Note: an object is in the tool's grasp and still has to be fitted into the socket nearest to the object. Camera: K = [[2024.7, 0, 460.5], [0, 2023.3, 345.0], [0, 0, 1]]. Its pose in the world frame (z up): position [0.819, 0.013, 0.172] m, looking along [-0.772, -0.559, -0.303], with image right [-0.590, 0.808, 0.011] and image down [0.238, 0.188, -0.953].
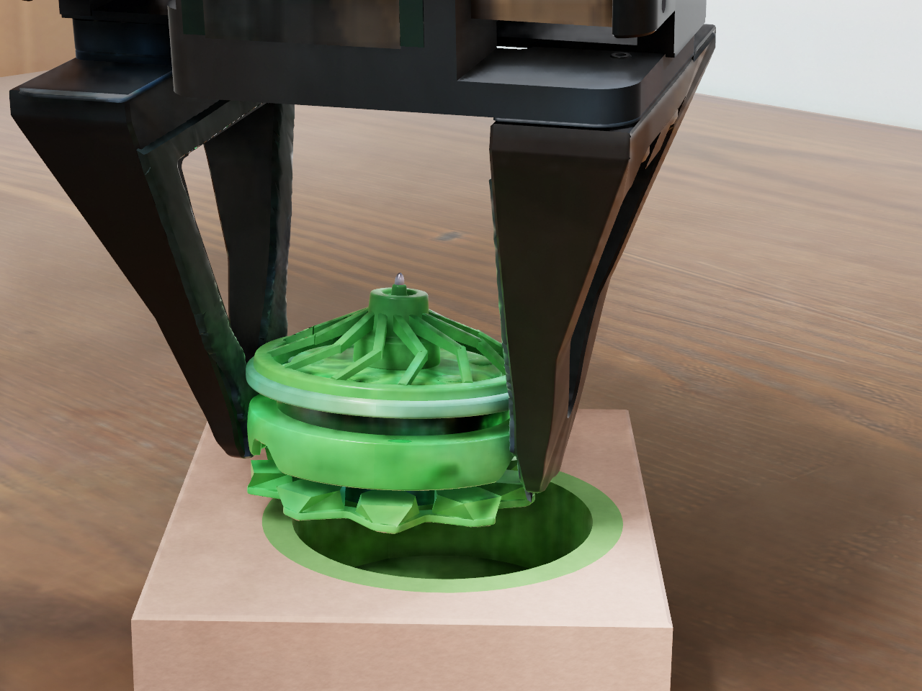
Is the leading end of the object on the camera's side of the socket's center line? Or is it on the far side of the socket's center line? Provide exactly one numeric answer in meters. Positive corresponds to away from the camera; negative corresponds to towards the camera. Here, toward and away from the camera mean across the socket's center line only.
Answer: 0.0024
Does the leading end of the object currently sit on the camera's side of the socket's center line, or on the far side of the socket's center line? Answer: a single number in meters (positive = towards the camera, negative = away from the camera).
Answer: -0.0024
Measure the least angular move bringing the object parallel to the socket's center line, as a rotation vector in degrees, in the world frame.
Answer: [-2, 6, 0]
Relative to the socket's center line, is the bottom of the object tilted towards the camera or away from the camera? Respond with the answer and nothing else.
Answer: towards
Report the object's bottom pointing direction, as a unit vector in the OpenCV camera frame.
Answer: [-0.04, 0.98, 0.21]
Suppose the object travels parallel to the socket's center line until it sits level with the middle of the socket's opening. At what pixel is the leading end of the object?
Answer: (391, 511)
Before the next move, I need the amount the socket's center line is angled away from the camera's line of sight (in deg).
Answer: 67.5 deg
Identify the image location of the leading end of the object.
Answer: (391, 491)
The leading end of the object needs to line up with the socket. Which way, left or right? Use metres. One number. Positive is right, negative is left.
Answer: 0.0089
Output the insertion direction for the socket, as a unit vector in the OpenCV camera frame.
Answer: [-0.01, 0.95, 0.30]
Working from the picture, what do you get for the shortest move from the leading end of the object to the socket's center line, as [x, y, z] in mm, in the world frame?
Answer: [-3.5, 8.5, 0.0]
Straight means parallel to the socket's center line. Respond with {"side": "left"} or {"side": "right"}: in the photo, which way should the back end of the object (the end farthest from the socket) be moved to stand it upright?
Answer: {"side": "left"}
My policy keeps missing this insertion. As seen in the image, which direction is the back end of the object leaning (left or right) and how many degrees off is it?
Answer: Right, 1.9 degrees
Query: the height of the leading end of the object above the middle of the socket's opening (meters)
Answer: 0.0037 m
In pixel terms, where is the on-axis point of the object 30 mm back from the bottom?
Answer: (397, 322)
